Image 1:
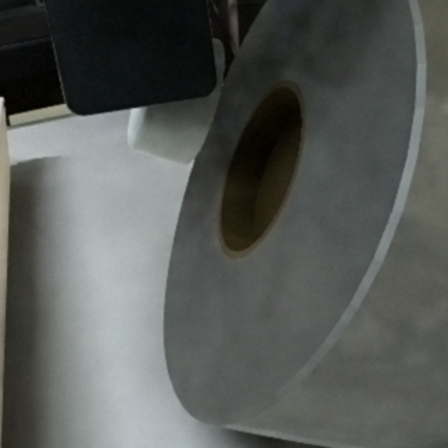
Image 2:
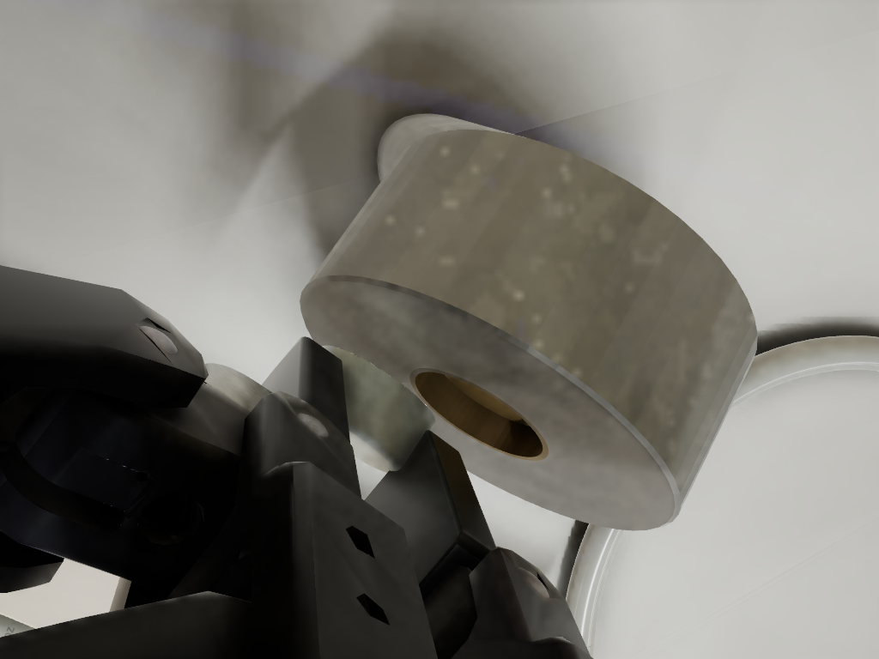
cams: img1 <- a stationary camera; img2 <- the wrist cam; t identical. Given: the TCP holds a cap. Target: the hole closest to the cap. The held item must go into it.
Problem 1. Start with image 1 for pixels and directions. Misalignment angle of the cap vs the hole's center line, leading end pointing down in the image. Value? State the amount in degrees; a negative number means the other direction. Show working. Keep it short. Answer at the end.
Leading end at [201, 102]
10 mm back along its center line: [144, 86]
If it were straight, that would be at [145, 82]
The difference has a component of 3.6 px down in the image
At about 6.01 px/mm, that's 3.6 / 6.01 = 0.6 mm
Its rear end leans asin(0.6 / 10) = 3° that way, so its leading end points up in the image
=> -3
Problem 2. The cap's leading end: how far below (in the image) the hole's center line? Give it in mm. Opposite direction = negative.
-6.6
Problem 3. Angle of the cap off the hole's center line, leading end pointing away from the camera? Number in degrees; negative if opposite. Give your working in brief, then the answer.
If it were straight, the cap would be seen about 76° from end-on
It's seen about 77° from end-on
Its rear end leans 77 - 76 = 1° away from the camera, so its leading end points towards the camera
=> -1
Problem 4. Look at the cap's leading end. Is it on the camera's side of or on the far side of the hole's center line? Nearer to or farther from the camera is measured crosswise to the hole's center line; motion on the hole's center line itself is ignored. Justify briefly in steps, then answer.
Image 1: leading end at [201, 102], hole at [257, 168]
Image 2: leading end at [377, 386], hole at [477, 415]
Let g be the gap along the axis, d the offset away from image 1's camera, and s the offset downward in image 1
s ≈ -6.6 mm
In image 1 it looks 12.5 mm out along the axis: 0.93 g + 0.36 d + 0.02 s = 12.5
In image 2 it looks -16.0 mm across the axis (right is positive): -1.0 d - 0.1 s = -16.0
Solving: g = 7.1 mm, d = 16.7 mm
=> far side
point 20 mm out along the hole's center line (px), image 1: [127, 123]
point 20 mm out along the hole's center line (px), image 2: [416, 517]
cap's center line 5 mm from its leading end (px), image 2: [360, 411]
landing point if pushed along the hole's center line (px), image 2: [400, 350]
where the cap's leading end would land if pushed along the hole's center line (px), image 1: [238, 116]
